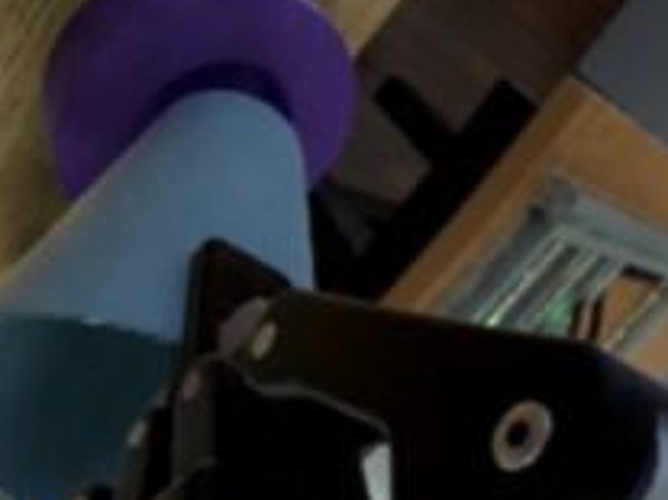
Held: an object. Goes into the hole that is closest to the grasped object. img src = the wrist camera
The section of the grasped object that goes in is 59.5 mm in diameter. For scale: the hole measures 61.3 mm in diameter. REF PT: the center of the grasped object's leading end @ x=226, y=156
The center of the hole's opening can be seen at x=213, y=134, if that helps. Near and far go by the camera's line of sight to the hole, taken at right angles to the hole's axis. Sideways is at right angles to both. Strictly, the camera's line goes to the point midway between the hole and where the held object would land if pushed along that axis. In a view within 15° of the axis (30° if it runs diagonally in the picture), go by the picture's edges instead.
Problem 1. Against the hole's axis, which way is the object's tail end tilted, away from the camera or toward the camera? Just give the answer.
Toward
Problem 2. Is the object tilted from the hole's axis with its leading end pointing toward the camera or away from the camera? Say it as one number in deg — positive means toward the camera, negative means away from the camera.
-20
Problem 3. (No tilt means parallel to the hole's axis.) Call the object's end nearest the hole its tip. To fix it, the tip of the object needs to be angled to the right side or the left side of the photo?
It needs to be angled to the left side.
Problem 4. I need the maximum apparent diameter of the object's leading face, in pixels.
151 px
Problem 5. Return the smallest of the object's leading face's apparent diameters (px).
126 px
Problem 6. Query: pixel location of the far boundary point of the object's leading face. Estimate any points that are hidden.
x=249, y=217
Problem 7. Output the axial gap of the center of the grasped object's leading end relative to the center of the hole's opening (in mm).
13.5 mm
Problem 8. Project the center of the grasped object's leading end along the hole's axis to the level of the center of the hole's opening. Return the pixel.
x=214, y=133
